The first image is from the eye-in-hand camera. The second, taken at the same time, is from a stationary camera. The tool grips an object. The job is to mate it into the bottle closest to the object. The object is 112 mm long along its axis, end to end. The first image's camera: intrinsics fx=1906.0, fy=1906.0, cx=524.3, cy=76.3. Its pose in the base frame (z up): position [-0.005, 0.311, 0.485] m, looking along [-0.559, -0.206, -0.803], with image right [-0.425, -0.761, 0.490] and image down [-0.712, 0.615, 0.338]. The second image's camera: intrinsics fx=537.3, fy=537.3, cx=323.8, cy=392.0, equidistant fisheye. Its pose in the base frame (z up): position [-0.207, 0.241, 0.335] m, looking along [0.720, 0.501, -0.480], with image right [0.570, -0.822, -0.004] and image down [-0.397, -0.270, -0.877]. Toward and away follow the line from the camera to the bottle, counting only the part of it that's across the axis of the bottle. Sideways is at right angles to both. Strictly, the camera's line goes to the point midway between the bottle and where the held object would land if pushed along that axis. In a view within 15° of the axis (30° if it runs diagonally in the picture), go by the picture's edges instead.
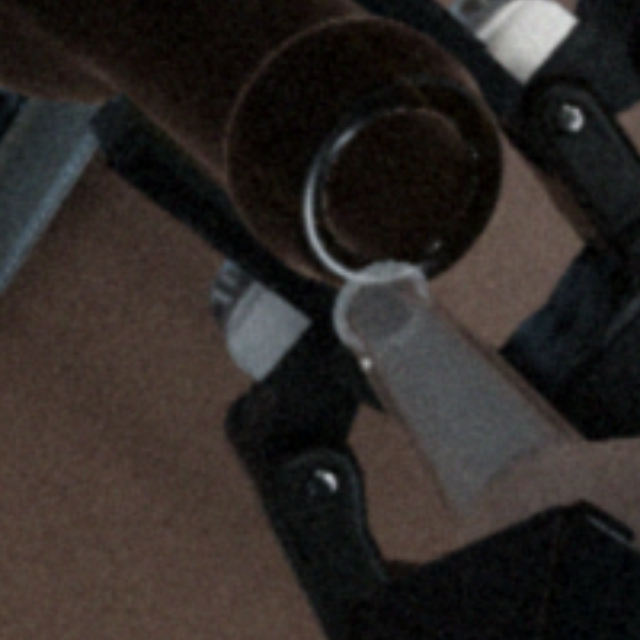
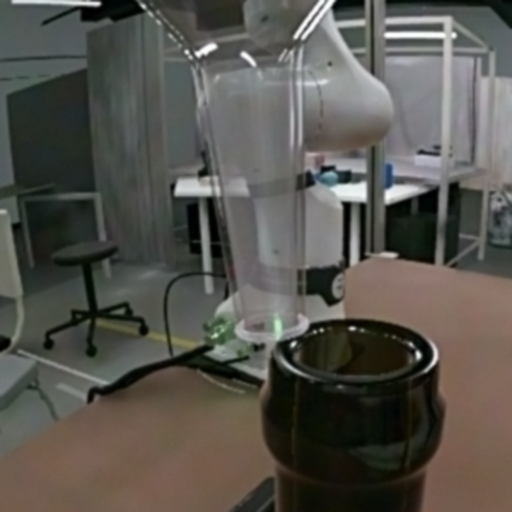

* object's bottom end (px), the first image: (380, 304)
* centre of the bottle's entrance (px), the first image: (403, 188)
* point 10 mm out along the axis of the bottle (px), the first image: (441, 221)
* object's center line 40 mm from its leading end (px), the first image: (522, 491)
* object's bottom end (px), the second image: (272, 331)
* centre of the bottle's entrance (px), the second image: (354, 348)
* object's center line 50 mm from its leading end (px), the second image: (243, 20)
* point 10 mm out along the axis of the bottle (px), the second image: (356, 291)
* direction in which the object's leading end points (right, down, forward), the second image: [0.07, 0.90, 0.44]
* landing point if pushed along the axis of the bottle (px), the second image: (273, 351)
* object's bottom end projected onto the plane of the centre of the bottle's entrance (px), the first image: (367, 291)

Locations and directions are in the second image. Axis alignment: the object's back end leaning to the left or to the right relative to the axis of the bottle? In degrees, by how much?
left, 3.5°

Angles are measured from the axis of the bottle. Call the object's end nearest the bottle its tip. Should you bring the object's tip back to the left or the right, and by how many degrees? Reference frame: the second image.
The left, 3.5°

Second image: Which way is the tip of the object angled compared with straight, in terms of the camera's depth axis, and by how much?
Toward the camera, 2.7°

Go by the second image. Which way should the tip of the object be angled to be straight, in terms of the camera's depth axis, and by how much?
Away from the camera, 2.7°

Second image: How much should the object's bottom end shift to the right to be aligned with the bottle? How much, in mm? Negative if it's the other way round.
14

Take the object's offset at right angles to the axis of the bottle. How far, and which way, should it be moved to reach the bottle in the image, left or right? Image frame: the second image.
14 mm right
